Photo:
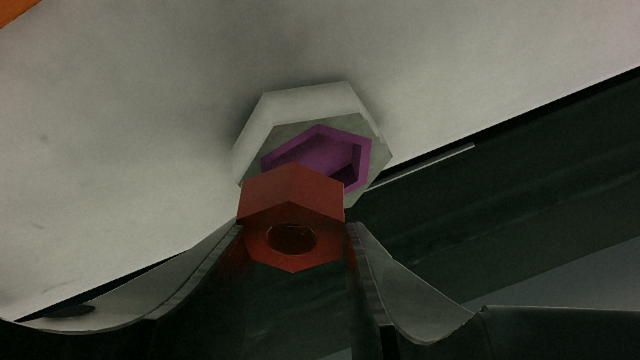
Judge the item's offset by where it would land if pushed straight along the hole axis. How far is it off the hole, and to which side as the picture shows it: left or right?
9 mm to the left

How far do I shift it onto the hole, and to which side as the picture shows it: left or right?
9 mm to the right

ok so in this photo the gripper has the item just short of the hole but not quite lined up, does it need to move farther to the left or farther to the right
farther to the right

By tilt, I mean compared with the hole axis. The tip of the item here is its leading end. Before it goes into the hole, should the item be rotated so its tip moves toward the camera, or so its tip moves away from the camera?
It should be rotated so its tip moves toward the camera.

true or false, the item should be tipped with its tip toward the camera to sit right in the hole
true

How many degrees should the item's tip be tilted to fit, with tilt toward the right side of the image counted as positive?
-14.5°

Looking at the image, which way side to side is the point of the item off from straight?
Right

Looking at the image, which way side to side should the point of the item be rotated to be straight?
Left

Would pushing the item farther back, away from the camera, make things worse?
No

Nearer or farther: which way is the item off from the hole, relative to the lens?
Nearer

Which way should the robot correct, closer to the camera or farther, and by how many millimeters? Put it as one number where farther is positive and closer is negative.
+8 mm
